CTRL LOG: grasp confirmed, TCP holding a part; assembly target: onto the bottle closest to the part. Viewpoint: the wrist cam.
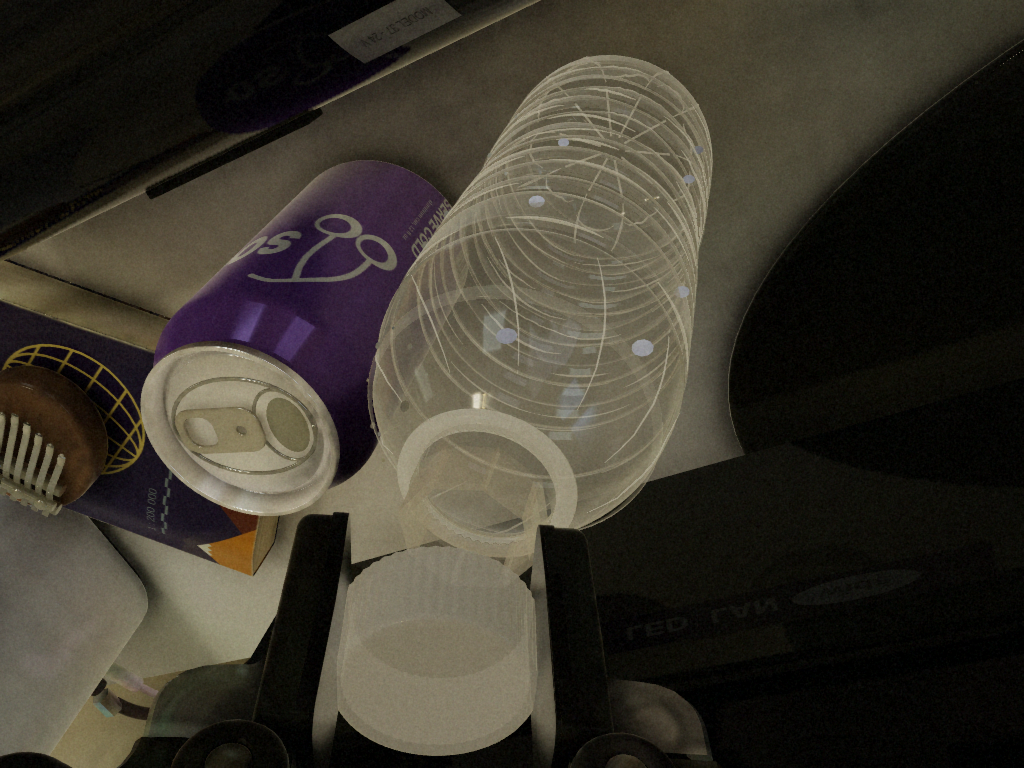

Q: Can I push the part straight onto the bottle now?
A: No. Swing the part's back end 12° left and 4° away from the camera, pivoting on its leading end. Then push it straight on.
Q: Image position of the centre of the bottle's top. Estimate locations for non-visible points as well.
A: (468, 537)
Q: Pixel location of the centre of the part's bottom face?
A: (439, 619)
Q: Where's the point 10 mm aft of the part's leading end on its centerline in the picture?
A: (436, 672)
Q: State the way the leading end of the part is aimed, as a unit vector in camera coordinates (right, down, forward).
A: [-0.02, -0.54, 0.84]
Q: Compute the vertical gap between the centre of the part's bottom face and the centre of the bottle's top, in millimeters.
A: 18.2
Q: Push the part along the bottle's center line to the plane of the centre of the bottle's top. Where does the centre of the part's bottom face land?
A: (469, 537)
